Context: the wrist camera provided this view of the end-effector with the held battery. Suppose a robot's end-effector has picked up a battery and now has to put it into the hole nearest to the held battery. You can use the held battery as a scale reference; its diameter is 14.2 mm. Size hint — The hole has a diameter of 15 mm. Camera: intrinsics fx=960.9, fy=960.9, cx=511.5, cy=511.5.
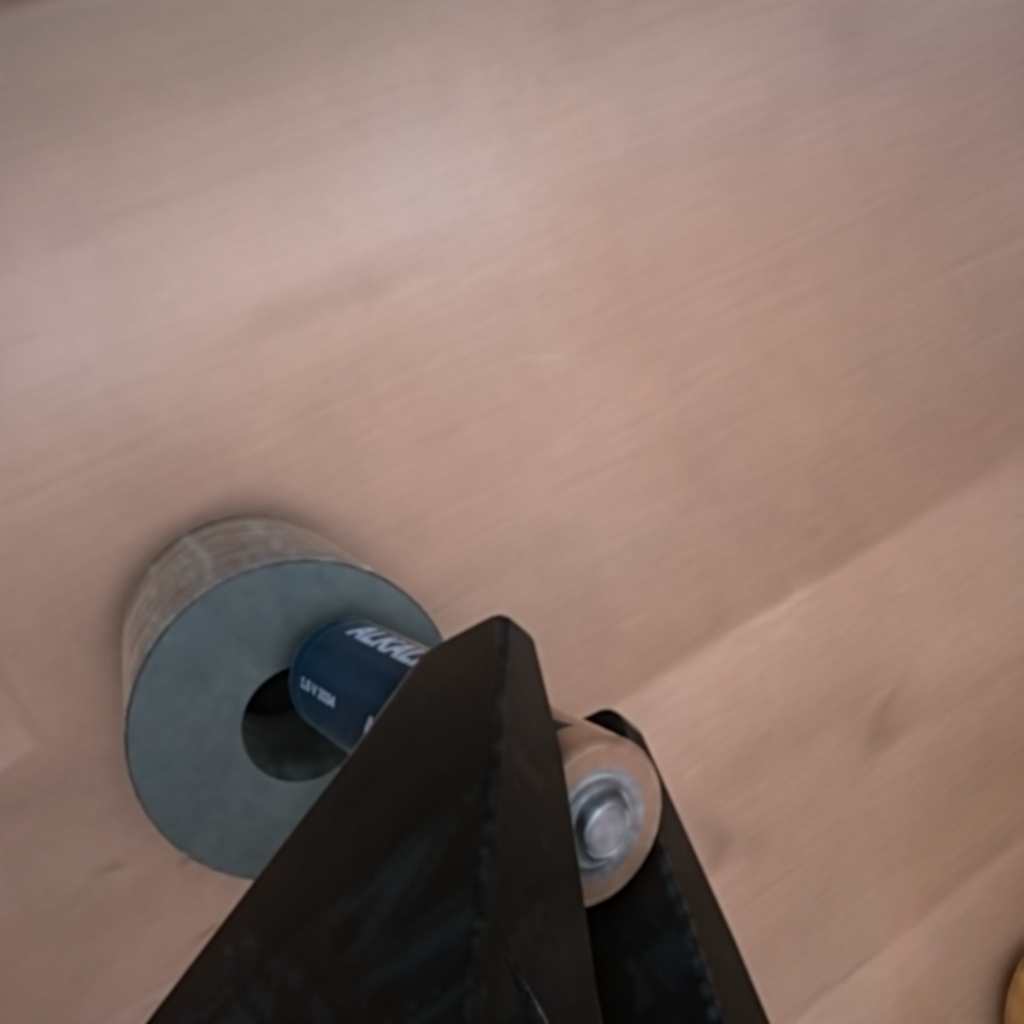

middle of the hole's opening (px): [302, 723]
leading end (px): [342, 673]
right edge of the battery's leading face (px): [394, 663]
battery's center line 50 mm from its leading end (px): [607, 829]
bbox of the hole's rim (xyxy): [241, 665, 361, 782]
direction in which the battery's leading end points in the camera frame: [-0.57, -0.11, 0.82]
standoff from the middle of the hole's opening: 3.5 mm
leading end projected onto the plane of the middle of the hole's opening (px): [336, 665]

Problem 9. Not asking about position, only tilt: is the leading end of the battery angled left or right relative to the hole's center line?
left

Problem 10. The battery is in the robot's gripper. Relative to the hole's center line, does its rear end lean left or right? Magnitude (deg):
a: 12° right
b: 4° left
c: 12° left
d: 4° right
a

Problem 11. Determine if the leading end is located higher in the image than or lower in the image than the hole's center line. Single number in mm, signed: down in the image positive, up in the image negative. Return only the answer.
-6.9

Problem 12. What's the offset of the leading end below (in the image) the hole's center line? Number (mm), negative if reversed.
-6.9

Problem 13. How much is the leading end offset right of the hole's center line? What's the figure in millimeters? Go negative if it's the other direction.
4.4
